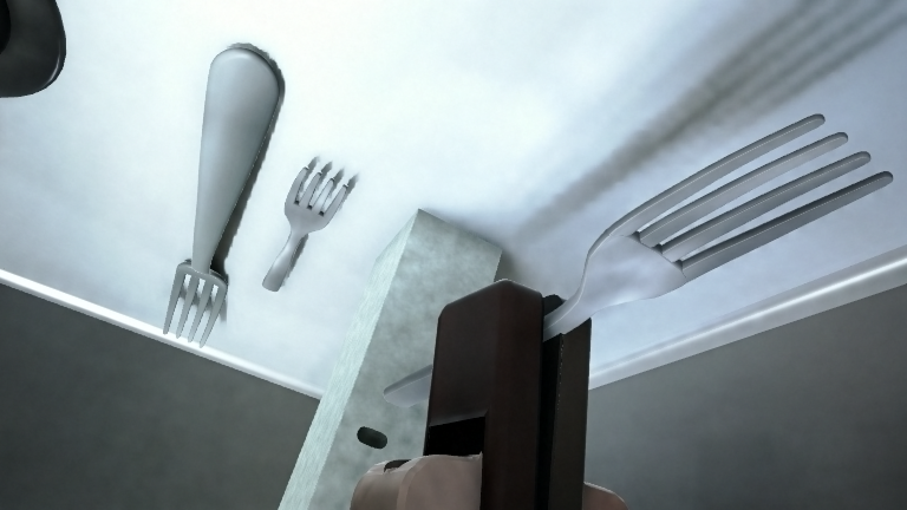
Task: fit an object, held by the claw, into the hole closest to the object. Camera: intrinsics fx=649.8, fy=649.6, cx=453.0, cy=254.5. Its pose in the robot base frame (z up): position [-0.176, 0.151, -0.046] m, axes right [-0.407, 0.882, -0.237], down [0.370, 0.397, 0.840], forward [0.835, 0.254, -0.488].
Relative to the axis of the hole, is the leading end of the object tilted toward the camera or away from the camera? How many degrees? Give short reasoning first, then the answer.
If it were straight, the object would be seen about 22° from end-on
It's seen about 31° from end-on
Its rear end leans 31 - 22 = 9° away from the camera, so its leading end points toward the camera
So: Toward, 9°
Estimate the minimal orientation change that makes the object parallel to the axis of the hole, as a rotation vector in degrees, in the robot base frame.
[0, 6, 7]
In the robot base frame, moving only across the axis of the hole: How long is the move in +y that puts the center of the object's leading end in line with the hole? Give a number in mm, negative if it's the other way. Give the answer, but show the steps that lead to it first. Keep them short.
Move down in the image ≈ 5.6 mm, along [0.00, 0.69, 0.72]
Move away from the camera ≈ -0.1 mm, along [0.00, 0.72, -0.69]
y: 5.6 × 0.69 + -0.1 × 0.72 = 3.8 mm
So: 3.8
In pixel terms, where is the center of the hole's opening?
(372, 438)
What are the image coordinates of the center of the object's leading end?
(393, 399)
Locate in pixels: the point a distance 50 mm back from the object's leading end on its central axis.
(540, 324)
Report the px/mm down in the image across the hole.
4.2
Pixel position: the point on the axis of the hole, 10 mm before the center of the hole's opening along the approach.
(385, 432)
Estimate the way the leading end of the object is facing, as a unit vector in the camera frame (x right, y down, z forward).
[-0.53, 0.40, 0.74]
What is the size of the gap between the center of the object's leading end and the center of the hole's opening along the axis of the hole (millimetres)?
22.4 mm
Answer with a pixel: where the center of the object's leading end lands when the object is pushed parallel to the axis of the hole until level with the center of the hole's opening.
(362, 416)
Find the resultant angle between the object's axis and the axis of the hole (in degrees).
9°
